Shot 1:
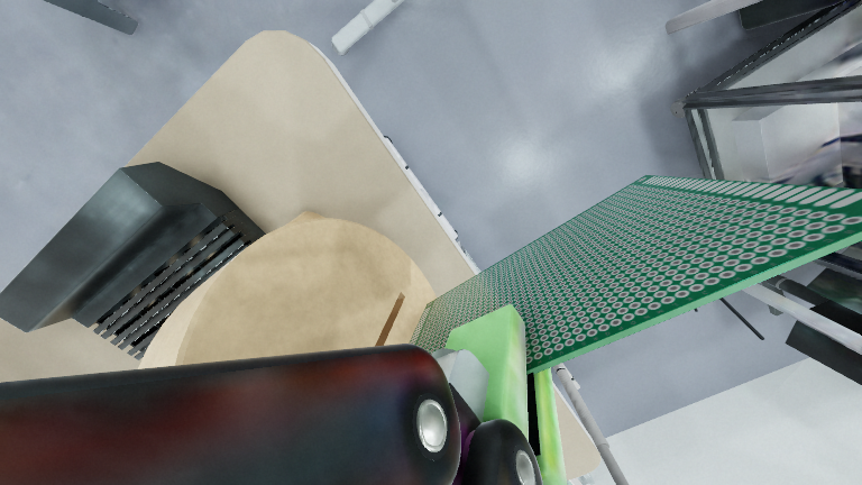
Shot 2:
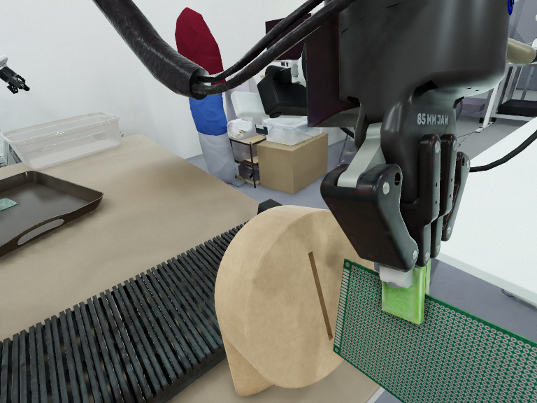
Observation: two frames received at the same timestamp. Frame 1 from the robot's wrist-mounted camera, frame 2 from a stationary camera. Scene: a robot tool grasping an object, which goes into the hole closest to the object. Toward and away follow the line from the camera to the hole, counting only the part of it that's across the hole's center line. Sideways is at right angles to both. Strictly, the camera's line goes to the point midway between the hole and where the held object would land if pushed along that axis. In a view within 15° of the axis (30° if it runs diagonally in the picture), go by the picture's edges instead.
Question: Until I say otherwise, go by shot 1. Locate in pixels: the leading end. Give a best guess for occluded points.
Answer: (406, 350)

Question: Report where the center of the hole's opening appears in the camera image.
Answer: (374, 355)

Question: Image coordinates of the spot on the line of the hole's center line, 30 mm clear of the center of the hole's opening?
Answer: (424, 342)

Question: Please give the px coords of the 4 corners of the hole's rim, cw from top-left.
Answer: (400, 291), (405, 296), (330, 464), (320, 458)

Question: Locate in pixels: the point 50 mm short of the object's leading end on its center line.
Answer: (507, 296)

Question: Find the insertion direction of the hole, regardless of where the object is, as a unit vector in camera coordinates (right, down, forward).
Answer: [-0.79, 0.38, 0.48]

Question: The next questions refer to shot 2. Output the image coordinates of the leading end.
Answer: (338, 306)

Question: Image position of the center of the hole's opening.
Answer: (321, 297)

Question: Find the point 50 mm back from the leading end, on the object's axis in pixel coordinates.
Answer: (406, 346)

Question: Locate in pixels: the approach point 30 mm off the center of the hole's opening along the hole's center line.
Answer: (351, 312)

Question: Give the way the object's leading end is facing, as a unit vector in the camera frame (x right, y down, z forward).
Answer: [-0.66, -0.23, 0.71]

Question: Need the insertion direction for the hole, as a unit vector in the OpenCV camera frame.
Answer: [-0.57, -0.07, 0.82]

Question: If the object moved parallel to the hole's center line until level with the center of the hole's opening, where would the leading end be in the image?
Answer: (320, 297)

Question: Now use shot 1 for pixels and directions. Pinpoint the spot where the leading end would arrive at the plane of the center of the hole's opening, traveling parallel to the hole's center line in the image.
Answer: (375, 358)

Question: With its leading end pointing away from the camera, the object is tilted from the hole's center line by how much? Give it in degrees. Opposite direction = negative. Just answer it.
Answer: -5

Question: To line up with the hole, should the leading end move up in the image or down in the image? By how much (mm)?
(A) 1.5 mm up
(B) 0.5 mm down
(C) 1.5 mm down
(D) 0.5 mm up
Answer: A

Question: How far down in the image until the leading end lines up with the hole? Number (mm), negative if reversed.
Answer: -1.5

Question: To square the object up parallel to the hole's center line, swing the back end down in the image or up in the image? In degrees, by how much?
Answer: Down, 11°

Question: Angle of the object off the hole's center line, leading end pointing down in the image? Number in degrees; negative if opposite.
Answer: 11

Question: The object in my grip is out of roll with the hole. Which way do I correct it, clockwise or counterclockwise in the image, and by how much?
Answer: Counterclockwise, by 13°.

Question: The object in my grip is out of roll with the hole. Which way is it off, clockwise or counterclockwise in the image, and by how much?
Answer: Clockwise, by 13°.

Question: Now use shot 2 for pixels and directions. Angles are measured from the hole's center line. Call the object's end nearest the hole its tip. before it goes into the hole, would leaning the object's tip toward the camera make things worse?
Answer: yes

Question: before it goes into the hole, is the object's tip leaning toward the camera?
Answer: yes
